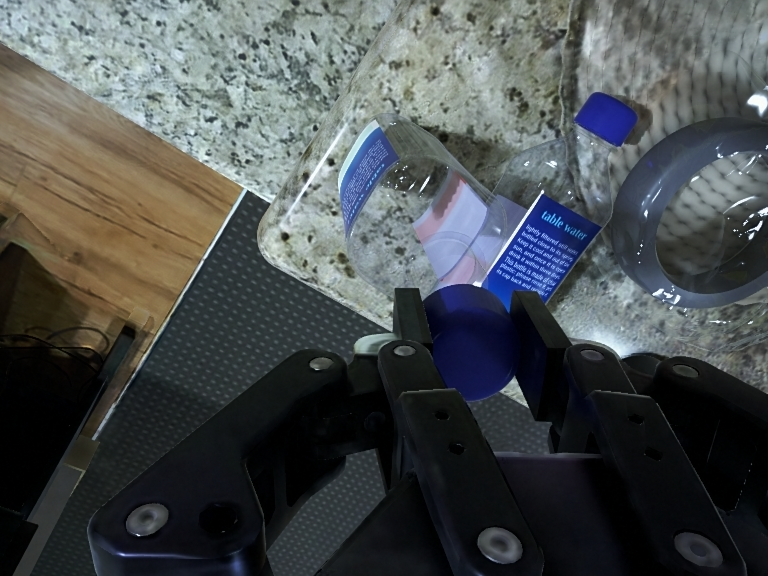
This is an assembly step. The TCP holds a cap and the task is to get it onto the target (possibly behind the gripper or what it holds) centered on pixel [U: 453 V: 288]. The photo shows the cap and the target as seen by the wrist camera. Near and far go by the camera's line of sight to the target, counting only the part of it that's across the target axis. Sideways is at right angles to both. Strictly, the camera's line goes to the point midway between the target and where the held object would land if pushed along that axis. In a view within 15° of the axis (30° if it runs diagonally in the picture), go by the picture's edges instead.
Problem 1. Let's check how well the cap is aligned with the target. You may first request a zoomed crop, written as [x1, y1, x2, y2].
[310, 210, 530, 430]
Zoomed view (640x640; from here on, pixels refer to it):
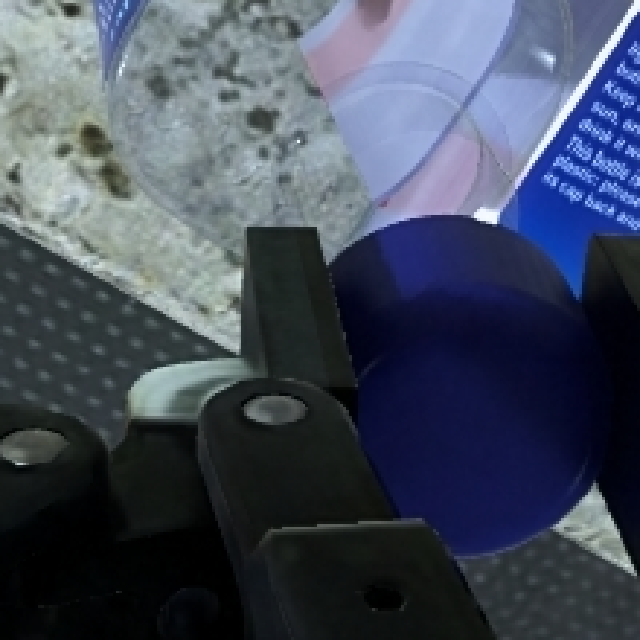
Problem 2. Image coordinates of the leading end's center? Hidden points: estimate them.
[435, 346]
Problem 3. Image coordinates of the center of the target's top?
[416, 227]
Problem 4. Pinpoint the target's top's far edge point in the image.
[455, 307]
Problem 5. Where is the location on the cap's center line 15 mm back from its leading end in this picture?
[459, 418]
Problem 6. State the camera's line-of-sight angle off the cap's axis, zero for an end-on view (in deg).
30
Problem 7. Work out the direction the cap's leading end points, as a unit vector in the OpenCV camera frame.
[-0.03, -0.40, 0.91]
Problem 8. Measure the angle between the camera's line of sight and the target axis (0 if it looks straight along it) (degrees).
30
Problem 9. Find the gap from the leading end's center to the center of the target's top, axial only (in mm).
25
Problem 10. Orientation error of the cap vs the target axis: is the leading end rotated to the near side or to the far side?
far side
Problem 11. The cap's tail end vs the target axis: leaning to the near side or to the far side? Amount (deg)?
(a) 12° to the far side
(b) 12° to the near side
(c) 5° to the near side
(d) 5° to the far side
c
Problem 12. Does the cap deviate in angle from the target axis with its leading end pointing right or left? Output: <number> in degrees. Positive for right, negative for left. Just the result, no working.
3
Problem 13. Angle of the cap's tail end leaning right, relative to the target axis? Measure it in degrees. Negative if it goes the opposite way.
-3
